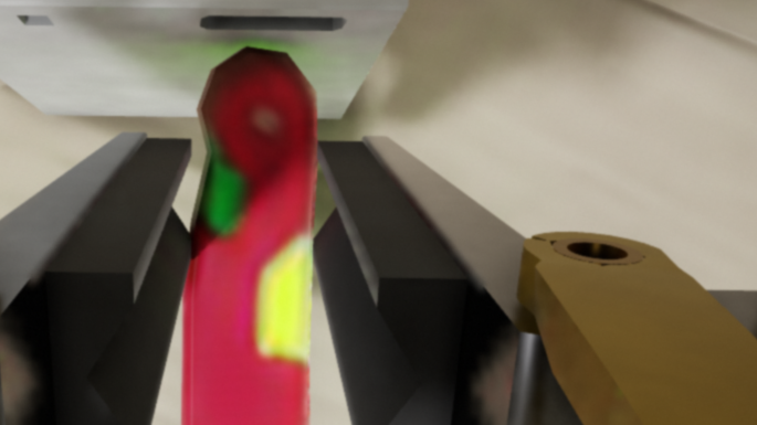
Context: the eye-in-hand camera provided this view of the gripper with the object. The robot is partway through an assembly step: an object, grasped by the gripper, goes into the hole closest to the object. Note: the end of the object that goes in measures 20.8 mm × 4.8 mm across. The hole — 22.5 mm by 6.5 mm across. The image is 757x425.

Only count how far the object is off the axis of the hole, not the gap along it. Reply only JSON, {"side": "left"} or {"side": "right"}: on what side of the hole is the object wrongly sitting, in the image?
{"side": "left"}

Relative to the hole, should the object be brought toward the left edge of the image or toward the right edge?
It should be brought toward the right edge.

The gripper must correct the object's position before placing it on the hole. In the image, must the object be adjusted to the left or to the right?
To the right

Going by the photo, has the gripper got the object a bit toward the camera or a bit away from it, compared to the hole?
A bit away from the camera, 10 mm.

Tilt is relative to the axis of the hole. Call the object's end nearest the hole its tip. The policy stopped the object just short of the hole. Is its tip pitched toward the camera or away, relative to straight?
Its tip is pitched toward the camera.

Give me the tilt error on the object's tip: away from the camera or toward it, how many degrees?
Toward the camera, 13°

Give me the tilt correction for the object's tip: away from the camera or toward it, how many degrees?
Away from the camera, 13°
